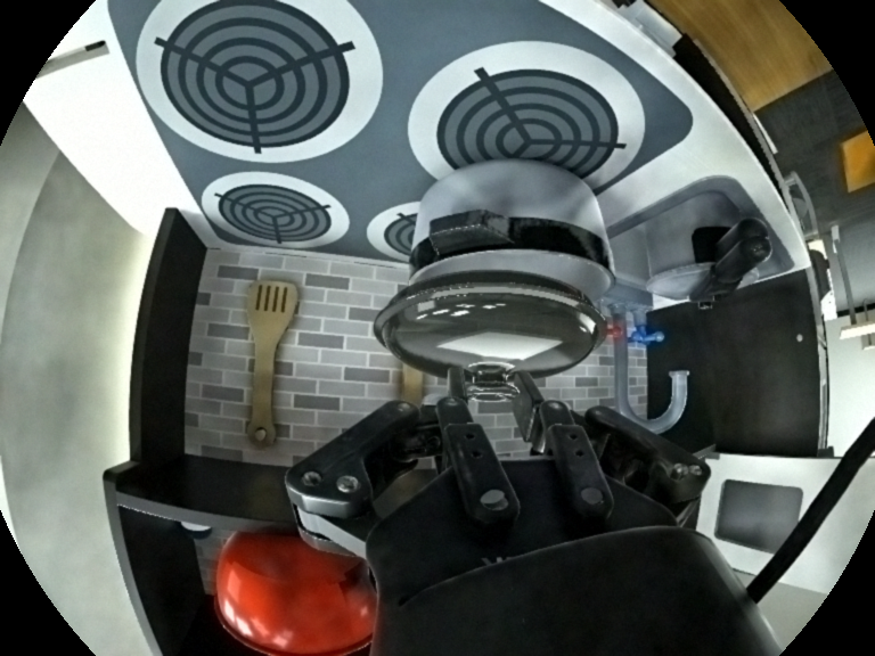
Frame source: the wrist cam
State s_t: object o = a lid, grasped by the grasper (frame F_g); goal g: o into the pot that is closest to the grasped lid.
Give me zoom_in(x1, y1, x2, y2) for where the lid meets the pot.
zoom_in(240, 10, 770, 540)
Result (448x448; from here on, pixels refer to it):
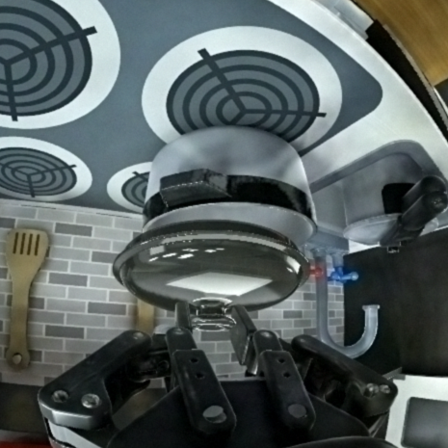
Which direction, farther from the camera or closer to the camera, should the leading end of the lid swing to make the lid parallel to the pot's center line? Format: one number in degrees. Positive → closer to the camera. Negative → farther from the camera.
12
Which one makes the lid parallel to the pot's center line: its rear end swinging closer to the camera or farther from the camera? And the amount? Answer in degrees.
Farther, 12 degrees
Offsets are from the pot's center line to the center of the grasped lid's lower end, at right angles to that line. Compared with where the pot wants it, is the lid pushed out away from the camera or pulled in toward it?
Pulled in
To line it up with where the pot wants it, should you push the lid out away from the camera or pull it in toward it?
Push out
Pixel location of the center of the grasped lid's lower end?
[211, 266]
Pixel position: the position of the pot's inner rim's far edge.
[227, 257]
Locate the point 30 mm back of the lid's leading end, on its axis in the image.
[211, 312]
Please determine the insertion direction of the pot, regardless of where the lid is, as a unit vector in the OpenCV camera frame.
[0.04, -0.98, 0.18]
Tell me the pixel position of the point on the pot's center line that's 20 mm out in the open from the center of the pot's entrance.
[230, 266]
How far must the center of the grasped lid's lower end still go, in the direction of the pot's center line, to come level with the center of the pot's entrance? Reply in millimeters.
23.4 mm
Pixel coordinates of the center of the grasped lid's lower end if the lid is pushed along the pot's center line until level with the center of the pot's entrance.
[211, 231]
